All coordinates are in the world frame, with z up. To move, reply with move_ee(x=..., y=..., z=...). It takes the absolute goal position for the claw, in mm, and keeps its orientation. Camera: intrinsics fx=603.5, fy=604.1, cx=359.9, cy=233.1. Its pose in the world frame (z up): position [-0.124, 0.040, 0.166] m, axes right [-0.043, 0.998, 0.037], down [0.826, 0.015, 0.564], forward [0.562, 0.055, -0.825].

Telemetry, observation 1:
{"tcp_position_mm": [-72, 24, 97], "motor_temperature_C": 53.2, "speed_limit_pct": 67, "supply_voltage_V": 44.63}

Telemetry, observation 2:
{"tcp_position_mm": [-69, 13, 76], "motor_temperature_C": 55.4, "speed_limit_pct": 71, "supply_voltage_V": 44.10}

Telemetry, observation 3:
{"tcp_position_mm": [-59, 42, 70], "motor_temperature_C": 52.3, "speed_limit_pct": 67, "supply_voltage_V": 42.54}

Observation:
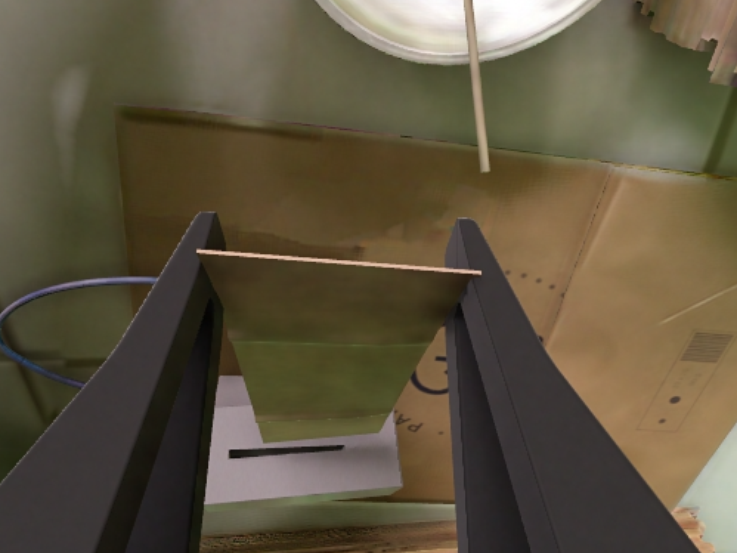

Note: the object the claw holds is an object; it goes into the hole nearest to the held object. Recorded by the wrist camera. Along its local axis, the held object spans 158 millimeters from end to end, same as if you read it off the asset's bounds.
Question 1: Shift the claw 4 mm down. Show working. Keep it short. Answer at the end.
Now at [-59, 42, 70]
Move by [0, 0, -4]
x: -59 + 0 = -59
y: 42 + 0 = 42
z: 70 - 4 = 66
Answer: move_ee(x=-59, y=42, z=66)
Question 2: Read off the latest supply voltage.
42.54 V
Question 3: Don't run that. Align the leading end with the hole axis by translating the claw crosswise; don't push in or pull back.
move_ee(x=-59, y=29, z=72)
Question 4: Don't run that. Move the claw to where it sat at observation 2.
move_ee(x=-69, y=13, z=76)
